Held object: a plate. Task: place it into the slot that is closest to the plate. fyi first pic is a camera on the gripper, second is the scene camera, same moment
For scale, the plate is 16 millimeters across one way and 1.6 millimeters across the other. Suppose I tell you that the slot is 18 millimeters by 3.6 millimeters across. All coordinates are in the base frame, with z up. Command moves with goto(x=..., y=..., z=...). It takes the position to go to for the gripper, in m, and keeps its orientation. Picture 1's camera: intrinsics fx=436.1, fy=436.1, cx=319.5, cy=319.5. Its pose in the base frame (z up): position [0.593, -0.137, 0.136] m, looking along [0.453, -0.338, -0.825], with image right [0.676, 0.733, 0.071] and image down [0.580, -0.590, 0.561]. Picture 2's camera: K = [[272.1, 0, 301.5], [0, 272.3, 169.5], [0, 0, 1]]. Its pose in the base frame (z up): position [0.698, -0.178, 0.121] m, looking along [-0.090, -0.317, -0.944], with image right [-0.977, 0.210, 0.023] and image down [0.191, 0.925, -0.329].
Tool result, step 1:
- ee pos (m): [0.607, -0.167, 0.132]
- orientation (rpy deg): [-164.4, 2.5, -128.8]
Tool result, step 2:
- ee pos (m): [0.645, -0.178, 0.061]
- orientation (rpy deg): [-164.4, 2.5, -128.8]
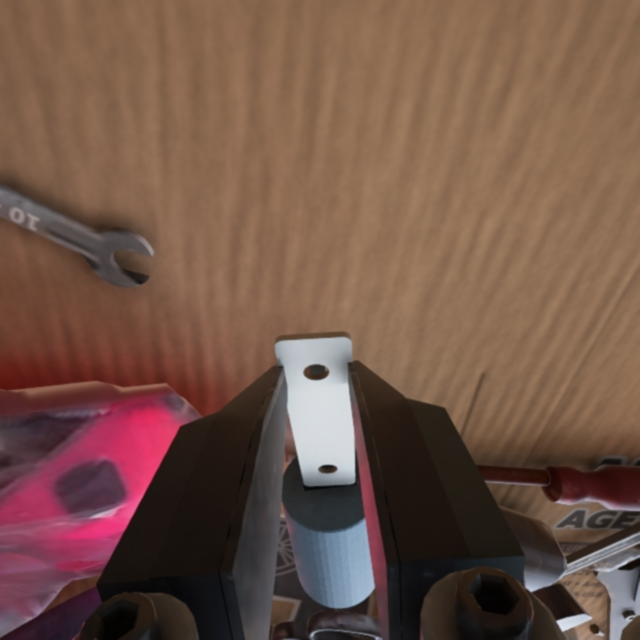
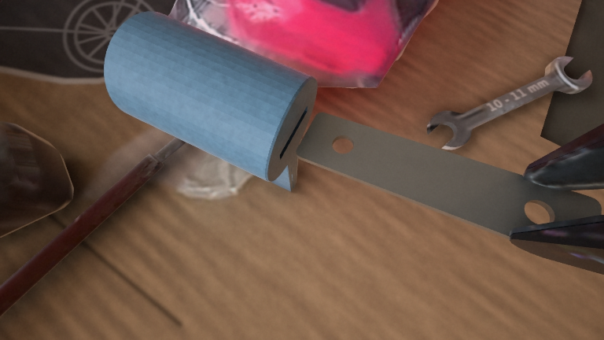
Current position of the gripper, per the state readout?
[0.645, -0.178, 0.061]
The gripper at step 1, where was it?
[0.607, -0.167, 0.132]
